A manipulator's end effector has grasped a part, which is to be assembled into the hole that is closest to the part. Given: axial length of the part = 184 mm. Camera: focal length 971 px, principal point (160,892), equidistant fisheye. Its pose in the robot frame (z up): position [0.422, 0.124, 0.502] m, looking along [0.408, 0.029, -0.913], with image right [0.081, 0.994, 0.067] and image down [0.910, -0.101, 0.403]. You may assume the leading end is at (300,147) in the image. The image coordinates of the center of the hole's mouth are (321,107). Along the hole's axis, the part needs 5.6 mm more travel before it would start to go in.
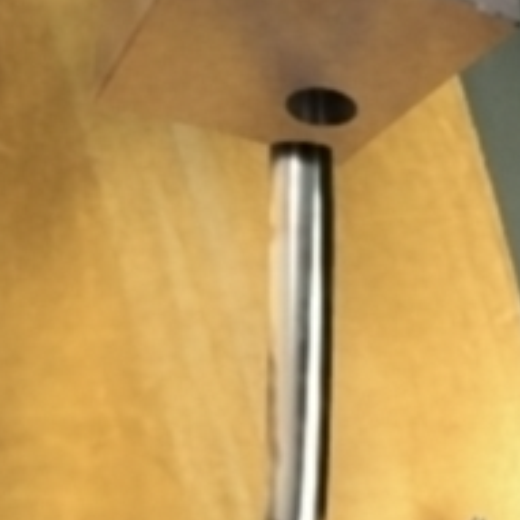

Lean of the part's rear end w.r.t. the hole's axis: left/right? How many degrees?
left, 0.4 degrees
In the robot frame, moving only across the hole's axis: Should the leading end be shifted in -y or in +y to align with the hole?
+y
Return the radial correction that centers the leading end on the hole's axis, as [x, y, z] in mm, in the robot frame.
[-0.2, 2.2, 2.4]
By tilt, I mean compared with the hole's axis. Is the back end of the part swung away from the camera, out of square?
Yes
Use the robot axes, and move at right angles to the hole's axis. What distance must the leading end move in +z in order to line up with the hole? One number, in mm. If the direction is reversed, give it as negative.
2.4
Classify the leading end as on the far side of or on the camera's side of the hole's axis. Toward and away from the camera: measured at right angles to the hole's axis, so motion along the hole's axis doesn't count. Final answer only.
far side
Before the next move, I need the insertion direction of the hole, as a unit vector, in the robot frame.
[-0.97, 0.13, -0.22]
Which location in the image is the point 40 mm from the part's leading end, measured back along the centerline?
(296,442)
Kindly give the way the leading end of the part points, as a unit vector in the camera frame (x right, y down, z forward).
[0.00, -0.87, -0.49]
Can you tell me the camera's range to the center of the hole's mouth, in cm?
13.6 cm
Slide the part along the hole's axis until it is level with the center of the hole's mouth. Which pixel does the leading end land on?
(300,114)
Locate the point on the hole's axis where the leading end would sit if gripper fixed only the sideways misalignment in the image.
(322,140)
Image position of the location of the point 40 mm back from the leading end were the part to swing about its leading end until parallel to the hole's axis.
(297,429)
